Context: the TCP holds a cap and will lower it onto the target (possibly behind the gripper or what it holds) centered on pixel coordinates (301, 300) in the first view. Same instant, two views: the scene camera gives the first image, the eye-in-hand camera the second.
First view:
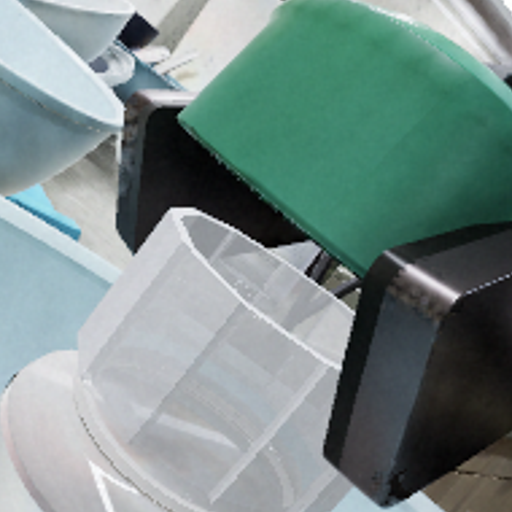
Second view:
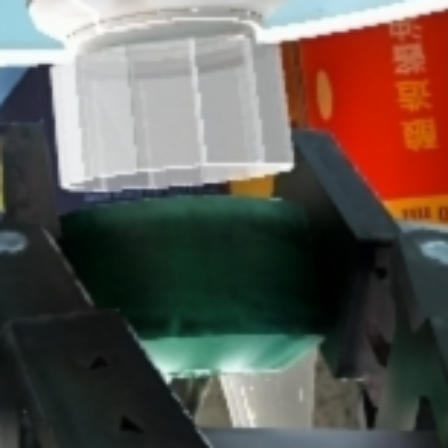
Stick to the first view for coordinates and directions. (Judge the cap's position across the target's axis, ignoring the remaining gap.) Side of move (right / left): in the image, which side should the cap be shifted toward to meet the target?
Right
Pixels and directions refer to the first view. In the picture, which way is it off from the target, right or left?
left
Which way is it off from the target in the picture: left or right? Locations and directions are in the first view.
Left
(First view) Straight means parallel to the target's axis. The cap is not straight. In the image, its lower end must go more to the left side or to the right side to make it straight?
right
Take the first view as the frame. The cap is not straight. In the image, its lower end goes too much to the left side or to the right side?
left
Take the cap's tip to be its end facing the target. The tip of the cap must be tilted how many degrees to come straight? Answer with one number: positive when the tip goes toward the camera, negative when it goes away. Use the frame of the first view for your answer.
-7°
